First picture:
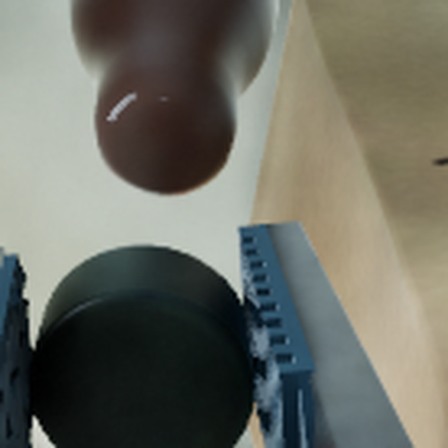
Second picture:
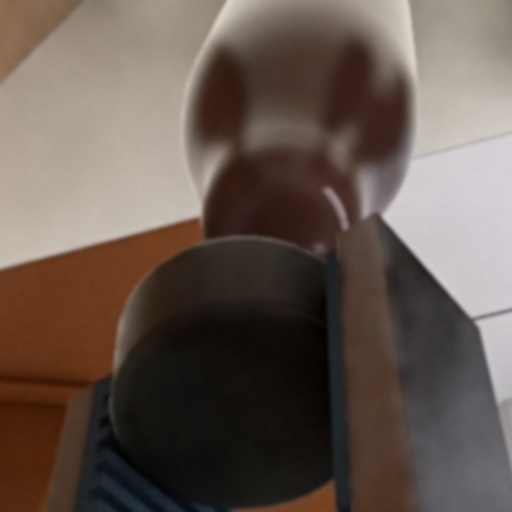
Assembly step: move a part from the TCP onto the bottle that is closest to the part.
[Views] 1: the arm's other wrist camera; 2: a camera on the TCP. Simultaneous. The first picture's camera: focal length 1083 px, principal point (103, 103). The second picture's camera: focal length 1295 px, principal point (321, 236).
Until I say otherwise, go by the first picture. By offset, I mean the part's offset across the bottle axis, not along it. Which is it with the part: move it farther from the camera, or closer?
Move it closer to the camera, 4.4 mm.

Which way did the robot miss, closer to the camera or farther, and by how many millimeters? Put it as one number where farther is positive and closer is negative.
+4.4 mm

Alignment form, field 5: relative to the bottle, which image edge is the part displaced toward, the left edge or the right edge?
Left edge

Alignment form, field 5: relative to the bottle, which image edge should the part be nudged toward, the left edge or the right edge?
Right edge

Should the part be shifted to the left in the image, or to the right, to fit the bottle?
It should be shifted to the right.

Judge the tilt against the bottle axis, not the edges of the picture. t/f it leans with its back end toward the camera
true

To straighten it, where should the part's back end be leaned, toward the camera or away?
It should be leaned away from the camera.
